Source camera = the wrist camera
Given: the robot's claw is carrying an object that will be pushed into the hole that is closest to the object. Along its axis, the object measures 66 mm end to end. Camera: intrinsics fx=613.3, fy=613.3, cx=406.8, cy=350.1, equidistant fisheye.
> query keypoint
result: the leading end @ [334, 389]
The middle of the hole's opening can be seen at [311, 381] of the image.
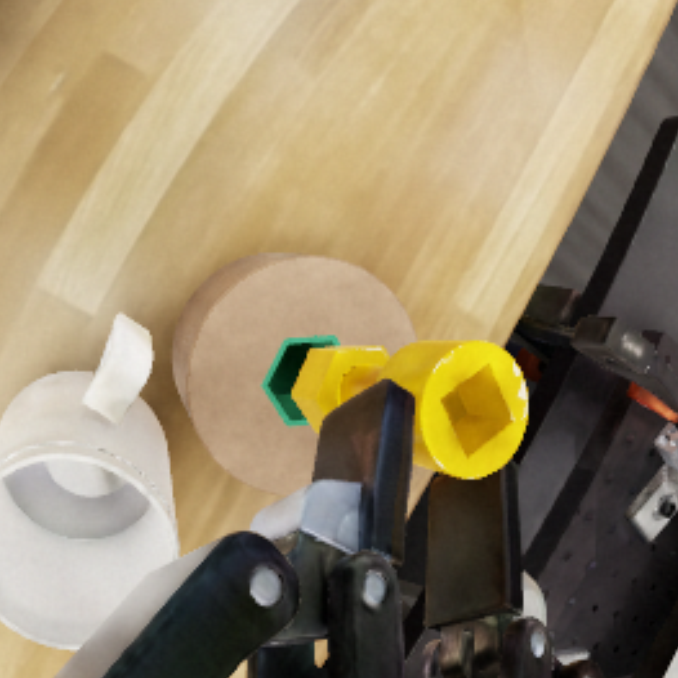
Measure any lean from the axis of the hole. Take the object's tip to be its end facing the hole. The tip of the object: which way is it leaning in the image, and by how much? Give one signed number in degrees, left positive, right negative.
6°

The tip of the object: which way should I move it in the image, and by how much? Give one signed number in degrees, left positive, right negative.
-6°

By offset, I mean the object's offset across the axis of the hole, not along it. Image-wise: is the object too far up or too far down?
Too far up

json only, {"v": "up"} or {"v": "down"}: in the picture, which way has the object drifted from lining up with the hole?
{"v": "up"}

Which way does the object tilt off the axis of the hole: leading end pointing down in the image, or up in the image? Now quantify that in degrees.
down, 8°

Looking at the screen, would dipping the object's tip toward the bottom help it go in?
No

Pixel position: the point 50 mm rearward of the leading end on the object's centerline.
[433, 405]

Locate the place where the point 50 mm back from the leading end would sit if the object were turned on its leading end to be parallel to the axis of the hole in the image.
[412, 439]

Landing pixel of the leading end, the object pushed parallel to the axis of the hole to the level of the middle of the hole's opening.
[308, 371]
